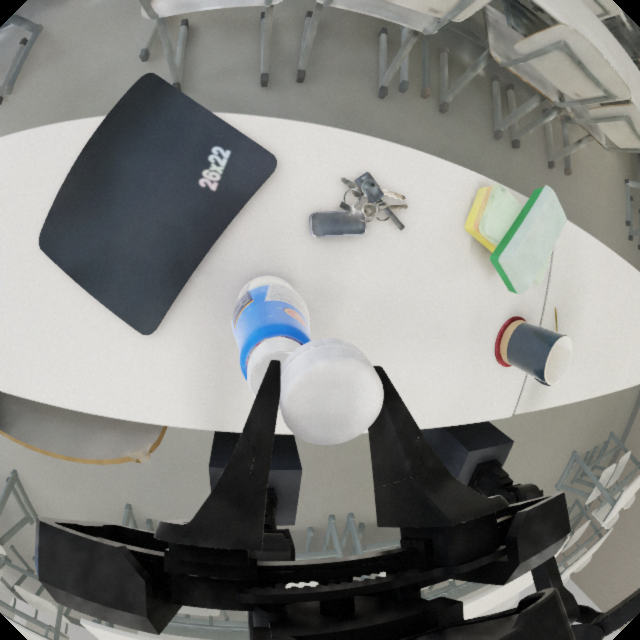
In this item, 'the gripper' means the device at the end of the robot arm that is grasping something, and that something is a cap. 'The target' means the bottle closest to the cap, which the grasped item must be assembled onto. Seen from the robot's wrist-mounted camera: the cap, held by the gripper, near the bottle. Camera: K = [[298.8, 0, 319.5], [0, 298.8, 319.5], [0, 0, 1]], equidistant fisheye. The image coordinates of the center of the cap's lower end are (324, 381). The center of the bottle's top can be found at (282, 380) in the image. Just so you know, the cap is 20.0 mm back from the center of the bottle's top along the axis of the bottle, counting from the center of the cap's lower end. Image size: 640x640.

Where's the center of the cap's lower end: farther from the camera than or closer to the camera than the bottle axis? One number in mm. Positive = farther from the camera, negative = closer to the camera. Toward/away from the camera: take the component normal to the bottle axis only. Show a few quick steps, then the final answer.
Leading end at (324, 381), bottle at (282, 380)
Gap along the axis ≈ 20.0 mm
Pushed straight on, it lands at (315, 364)
Its miss has a component of 4.5 px closer to the camera
Scale that way ≈ 1.85 px/mm
Offset = 4.5 / 1.85 = 2.4 mm
Answer: -2.4
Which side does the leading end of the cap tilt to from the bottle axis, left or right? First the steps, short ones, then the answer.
Leading end at (324, 381)
20 mm back along its center line: (334, 407)
If it were straight, that would be at (336, 403)
The difference has a component of 2.4 px left
At about 2.7 px/mm, that's 2.4 / 2.7 = 0.9 mm
Its back end leans asin(0.9 / 20) = 3° that way, so its leading end points right
Answer: Right
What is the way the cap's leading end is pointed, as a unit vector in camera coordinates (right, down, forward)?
[-0.18, -0.30, 0.94]
